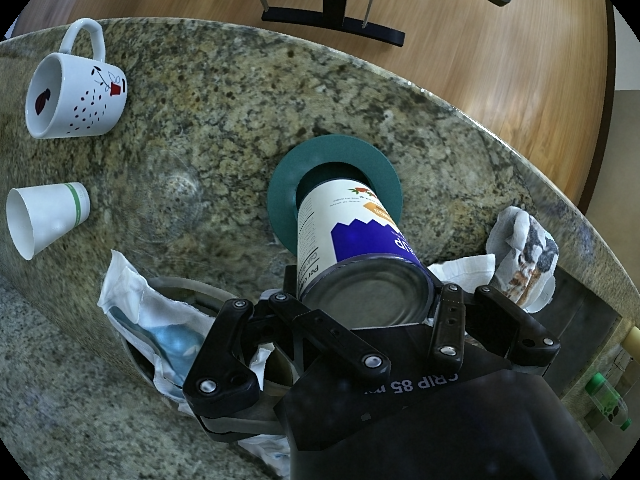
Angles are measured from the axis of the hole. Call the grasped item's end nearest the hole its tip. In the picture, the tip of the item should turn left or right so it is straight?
right
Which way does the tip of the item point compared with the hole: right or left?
Left
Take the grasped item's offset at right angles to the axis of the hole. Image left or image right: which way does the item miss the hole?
Image right
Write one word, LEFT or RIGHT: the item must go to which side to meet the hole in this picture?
LEFT
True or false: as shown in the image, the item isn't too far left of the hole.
True
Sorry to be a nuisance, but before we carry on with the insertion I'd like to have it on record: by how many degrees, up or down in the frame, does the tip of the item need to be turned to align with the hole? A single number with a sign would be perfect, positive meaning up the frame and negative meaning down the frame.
-11.8°
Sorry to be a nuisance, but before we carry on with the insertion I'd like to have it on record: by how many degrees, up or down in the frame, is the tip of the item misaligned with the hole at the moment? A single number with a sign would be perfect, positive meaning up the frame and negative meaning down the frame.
+11.8°
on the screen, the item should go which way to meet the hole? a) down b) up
b
